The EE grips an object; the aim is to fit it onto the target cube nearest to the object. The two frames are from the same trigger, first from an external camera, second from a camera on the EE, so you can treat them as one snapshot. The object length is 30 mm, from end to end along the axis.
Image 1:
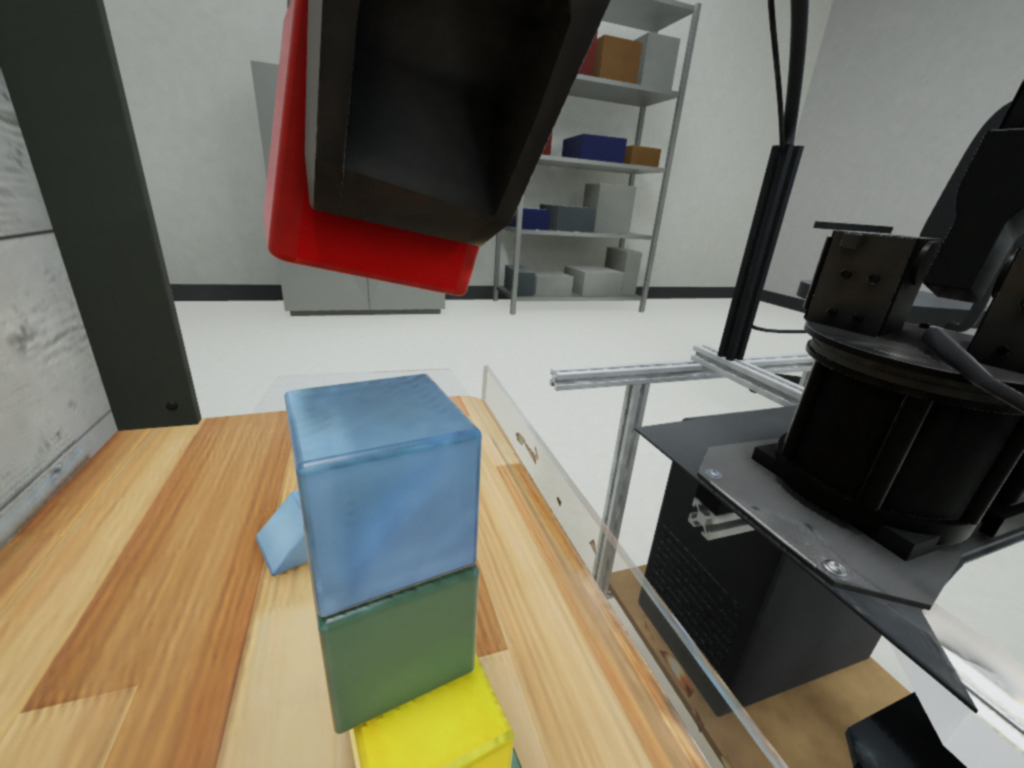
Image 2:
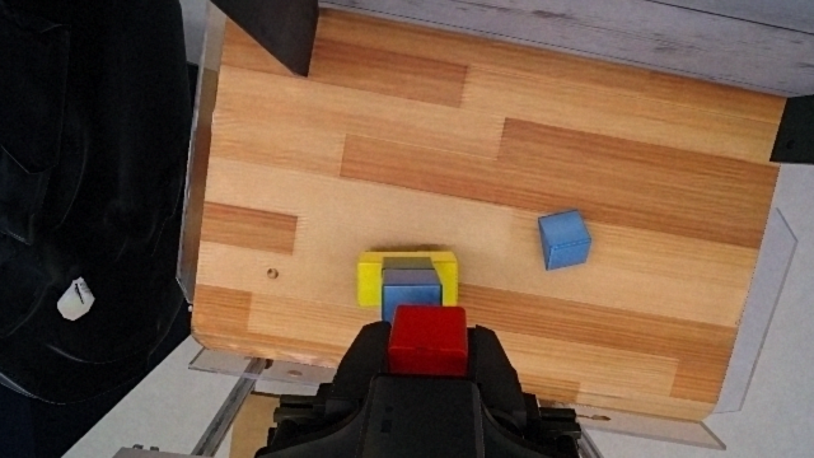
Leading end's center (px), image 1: (362, 256)
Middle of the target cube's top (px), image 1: (377, 408)
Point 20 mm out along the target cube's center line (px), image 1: (370, 297)
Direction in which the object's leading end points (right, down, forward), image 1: [-0.31, 0.88, 0.36]
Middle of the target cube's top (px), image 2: (412, 313)
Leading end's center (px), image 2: (430, 334)
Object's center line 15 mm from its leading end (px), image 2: (428, 355)
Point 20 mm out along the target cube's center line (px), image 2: (414, 328)
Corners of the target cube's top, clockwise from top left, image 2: (381, 284), (443, 283), (442, 342), (381, 342)
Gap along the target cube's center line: 25.4 mm
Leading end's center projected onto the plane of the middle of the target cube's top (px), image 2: (426, 314)
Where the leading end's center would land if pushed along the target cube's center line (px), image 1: (371, 393)

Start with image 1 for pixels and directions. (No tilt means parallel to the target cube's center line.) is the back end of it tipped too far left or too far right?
right

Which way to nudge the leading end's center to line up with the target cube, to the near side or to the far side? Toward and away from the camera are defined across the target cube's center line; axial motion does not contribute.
Near side

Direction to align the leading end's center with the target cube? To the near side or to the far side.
Near side

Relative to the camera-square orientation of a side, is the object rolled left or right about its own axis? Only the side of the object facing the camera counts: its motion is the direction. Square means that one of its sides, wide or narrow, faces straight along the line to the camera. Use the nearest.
Right

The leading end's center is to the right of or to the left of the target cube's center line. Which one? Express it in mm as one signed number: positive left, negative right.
+0.9

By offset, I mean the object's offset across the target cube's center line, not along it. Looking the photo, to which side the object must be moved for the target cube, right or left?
Right

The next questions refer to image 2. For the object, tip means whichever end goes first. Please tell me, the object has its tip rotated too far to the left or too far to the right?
Too far to the right.

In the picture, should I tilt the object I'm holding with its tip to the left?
Yes
